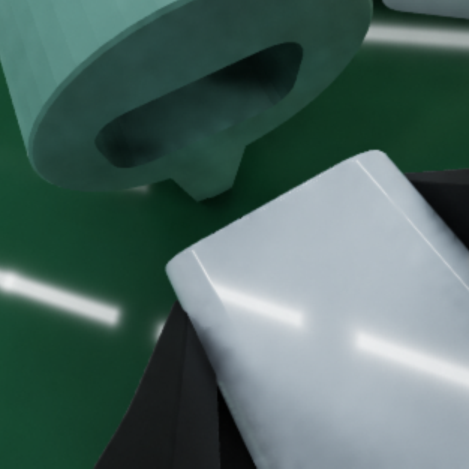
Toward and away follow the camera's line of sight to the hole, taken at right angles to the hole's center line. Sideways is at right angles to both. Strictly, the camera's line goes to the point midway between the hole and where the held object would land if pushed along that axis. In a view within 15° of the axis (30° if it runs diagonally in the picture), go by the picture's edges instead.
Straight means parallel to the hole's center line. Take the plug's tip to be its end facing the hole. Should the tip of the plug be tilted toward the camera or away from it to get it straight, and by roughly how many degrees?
Toward the camera, 4°
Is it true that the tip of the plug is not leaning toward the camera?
Yes
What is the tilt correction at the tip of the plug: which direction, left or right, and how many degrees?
Right, 5°
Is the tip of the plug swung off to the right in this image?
No.
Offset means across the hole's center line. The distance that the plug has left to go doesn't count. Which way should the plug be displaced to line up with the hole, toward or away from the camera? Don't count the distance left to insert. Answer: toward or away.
toward
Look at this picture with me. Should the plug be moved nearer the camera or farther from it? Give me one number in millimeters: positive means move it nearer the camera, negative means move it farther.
+1.7 mm
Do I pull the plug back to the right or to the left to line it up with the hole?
left
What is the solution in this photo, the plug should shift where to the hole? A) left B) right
A
